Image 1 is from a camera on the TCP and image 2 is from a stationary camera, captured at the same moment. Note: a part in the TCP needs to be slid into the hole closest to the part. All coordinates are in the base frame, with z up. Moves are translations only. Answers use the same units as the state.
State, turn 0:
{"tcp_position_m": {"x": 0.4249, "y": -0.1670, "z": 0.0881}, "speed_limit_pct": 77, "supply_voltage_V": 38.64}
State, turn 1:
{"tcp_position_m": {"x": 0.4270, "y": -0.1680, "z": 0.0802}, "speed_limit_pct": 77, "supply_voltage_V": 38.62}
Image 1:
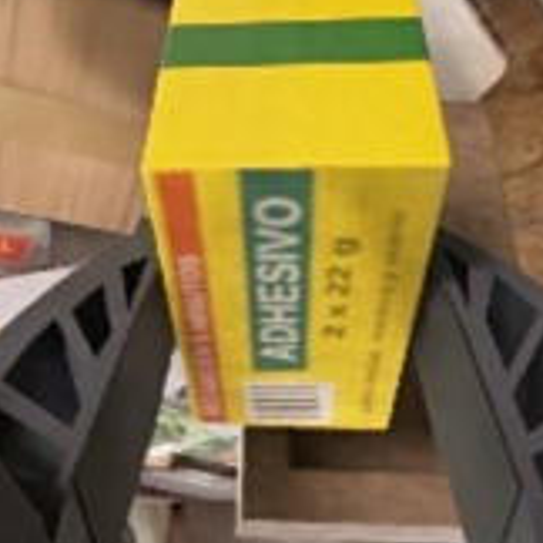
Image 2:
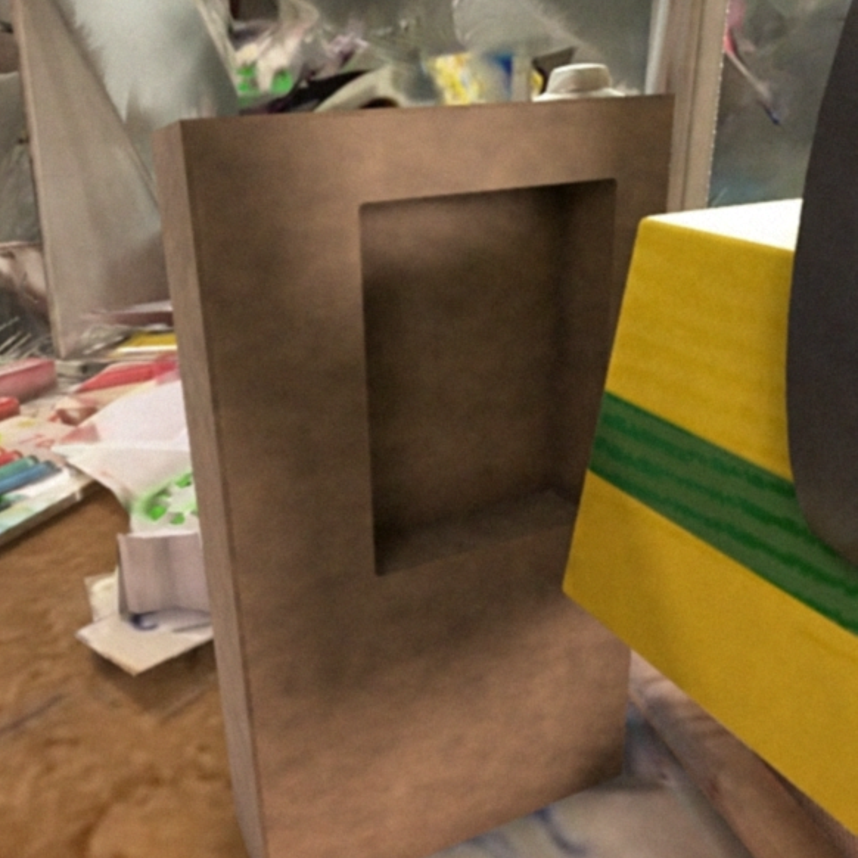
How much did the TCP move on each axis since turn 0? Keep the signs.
{"x": 0.0021, "y": -0.0010, "z": -0.0079}

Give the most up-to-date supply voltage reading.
38.62 V
